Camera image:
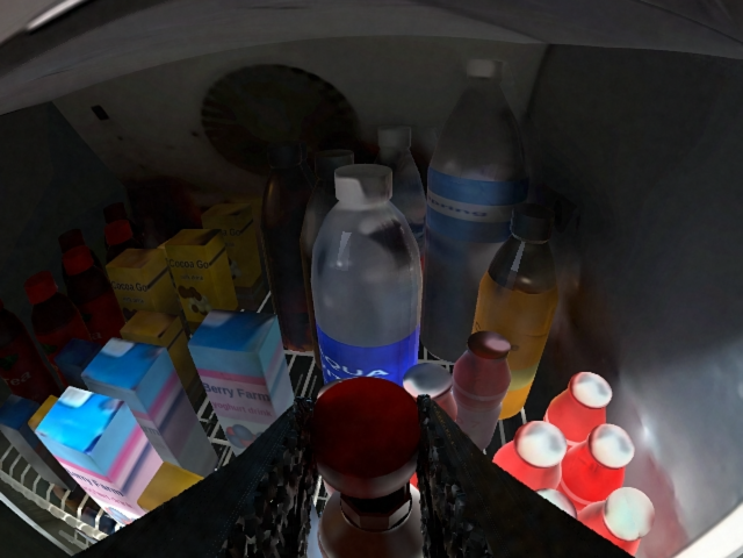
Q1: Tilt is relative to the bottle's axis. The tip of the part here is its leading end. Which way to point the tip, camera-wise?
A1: Toward the camera.

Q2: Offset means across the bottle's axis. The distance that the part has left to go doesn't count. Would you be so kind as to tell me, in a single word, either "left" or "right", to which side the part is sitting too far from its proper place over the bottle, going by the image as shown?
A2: left

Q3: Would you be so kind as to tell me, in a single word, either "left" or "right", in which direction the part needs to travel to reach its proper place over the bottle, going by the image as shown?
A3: right

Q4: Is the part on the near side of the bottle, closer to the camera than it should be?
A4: Yes
